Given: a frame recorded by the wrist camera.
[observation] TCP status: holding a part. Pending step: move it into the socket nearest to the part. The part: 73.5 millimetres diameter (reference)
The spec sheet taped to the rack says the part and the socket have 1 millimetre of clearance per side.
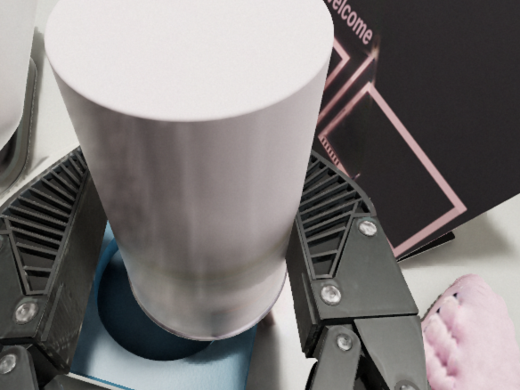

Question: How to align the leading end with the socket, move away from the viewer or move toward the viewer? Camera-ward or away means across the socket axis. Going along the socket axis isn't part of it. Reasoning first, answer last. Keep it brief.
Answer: Leading end at [208, 252], socket at [169, 278]
Gap along the axis ≈ 36.3 mm
Pushed straight in, it lands at [196, 276]
Its miss has a component of 12.0 px away from the viewer
Scale that way ≈ 1.91 px/mm
Offset = 12.0 / 1.91 = 6.3 mm
Final answer: Toward
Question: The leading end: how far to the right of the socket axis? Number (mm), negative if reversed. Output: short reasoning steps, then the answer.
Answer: Leading end at [208, 252], socket at [169, 278]
Gap along the axis ≈ 36.3 mm
Pushed straight in, it lands at [196, 276]
Its miss has a component of 24.1 px to the right
Scale that way ≈ 1.88 px/mm
Offset = 24.1 / 1.88 = 12.8 mm
Final answer: 12.8
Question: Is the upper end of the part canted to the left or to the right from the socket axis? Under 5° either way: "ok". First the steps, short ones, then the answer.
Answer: Leading end at [208, 252]
50 mm back along its center line: [203, 196]
If it were straight, that would be at [233, 200]
The difference has a component of 29.3 px to the left
At about 2.87 px/mm, that's 29.3 / 2.87 = 10.2 mm
Its upper end leans asin(10.2 / 50) = 12° that way, so its leading end points to the right
Final answer: Left
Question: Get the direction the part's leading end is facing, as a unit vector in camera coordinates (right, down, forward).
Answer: [-0.02, 0.60, 0.80]
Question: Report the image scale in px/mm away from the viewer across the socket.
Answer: 1.9
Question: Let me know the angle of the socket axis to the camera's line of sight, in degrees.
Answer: 17°
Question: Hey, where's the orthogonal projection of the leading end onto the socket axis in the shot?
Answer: [177, 253]
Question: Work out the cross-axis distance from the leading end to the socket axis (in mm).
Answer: 14.3 mm
